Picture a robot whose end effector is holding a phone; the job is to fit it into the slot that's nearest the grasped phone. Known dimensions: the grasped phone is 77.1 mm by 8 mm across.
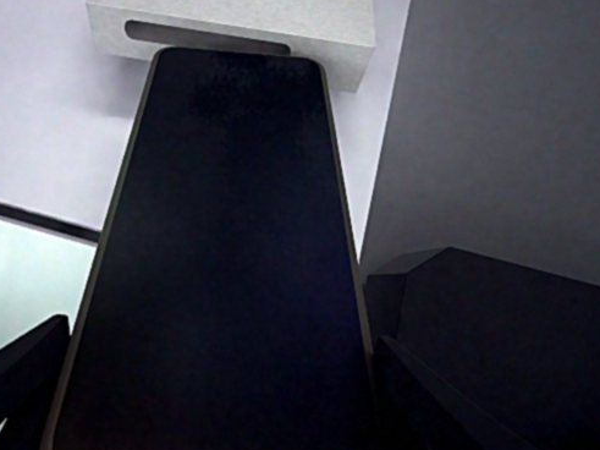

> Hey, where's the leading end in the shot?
[239, 56]

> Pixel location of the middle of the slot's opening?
[206, 41]

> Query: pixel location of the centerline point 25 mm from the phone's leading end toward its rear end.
[237, 89]

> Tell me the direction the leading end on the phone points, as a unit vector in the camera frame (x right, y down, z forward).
[0.06, -0.74, 0.67]

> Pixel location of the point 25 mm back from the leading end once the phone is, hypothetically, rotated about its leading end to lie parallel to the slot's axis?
[231, 93]

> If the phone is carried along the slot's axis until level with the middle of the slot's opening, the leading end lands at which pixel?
[242, 45]

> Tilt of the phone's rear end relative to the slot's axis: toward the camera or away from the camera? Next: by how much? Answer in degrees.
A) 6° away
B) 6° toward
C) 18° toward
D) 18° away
B

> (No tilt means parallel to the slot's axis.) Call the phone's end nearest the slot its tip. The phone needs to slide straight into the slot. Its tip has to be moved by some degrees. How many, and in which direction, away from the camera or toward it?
6 degrees, toward the camera.

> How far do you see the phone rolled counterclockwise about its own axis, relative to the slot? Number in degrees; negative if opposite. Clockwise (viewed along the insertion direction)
1

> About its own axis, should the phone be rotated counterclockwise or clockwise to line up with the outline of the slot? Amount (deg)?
1° clockwise

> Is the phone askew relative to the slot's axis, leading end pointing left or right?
left

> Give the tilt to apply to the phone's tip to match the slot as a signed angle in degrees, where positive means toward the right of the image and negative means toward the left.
+5°

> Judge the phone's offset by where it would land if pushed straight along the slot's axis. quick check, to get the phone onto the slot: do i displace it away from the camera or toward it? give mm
away from the camera, 4 mm

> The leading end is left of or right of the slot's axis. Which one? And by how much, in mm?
16 mm right

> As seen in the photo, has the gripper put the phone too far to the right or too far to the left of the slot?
It has put it too far to the right.
